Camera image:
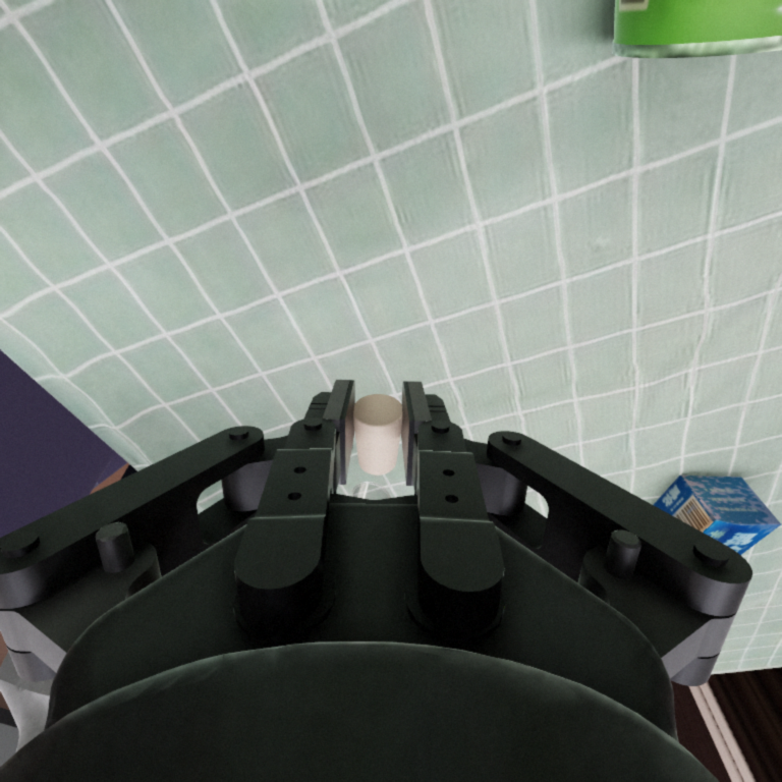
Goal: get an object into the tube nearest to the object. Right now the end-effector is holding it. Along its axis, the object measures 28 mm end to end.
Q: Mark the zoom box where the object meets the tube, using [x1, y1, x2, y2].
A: [290, 370, 450, 530]
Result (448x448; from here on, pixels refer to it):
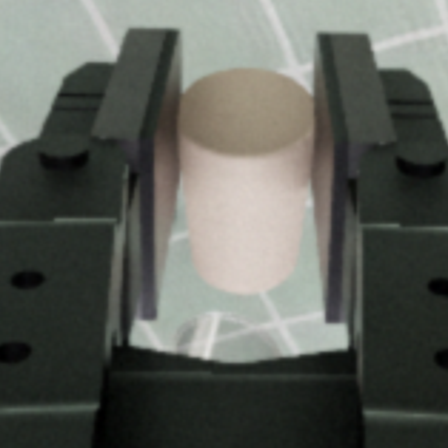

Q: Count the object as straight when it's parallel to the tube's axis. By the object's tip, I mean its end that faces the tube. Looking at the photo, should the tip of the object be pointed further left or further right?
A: It should be pointed further left.

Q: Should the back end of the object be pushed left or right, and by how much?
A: Right, 12°

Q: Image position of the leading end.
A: [244, 255]

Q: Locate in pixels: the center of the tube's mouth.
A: [226, 360]

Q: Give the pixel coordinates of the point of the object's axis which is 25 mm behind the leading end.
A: [246, 125]

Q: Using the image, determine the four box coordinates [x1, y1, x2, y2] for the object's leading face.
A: [191, 217, 298, 296]

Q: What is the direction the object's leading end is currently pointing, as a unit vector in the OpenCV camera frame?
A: [-0.03, 0.79, 0.61]

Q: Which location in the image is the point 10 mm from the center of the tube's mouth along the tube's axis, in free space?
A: [238, 323]

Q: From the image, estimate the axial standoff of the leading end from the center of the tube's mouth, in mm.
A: 26 mm

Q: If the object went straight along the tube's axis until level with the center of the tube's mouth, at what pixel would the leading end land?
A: [212, 358]
